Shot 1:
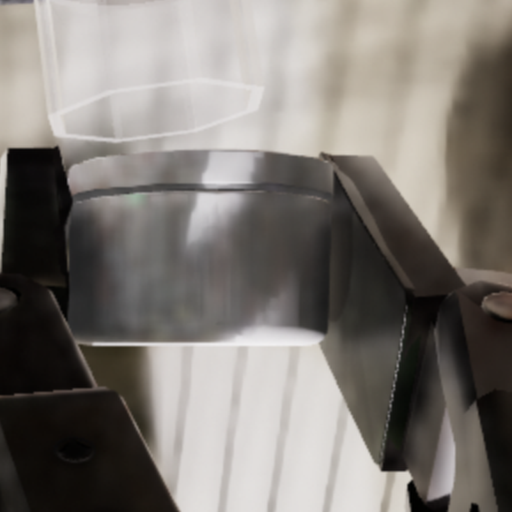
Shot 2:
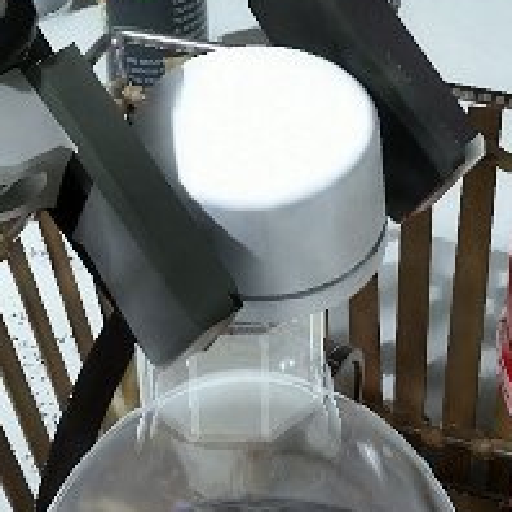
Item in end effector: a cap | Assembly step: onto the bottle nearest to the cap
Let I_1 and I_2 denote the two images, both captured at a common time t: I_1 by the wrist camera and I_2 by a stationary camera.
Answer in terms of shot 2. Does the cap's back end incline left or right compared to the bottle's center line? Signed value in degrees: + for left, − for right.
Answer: 1.8
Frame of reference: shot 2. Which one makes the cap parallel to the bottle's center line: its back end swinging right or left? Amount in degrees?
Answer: 1.8 degrees right
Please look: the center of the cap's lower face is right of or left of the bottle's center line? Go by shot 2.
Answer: right
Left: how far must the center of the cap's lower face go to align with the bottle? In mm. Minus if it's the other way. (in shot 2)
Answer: 5
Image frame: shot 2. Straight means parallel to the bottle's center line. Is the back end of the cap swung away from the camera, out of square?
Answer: No
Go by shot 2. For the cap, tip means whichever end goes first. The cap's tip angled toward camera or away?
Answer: away
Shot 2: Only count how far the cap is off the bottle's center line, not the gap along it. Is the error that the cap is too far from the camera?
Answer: Yes
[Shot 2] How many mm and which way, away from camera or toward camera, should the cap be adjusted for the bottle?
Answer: 1 mm toward the camera.
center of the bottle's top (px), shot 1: [156, 113]
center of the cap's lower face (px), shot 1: [198, 169]
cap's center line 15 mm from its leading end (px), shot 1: [200, 296]
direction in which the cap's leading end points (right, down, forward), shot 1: [0.00, -0.99, 0.14]
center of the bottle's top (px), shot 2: [229, 281]
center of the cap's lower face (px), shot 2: [264, 234]
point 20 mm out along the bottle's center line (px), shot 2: [223, 154]
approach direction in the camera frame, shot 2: [0.06, 0.84, 0.54]
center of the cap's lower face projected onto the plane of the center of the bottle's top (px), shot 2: [266, 275]
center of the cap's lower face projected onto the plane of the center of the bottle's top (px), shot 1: [190, 114]
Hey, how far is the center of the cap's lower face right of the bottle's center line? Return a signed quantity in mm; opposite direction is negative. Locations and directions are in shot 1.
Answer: 4
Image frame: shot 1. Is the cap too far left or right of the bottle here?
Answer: right
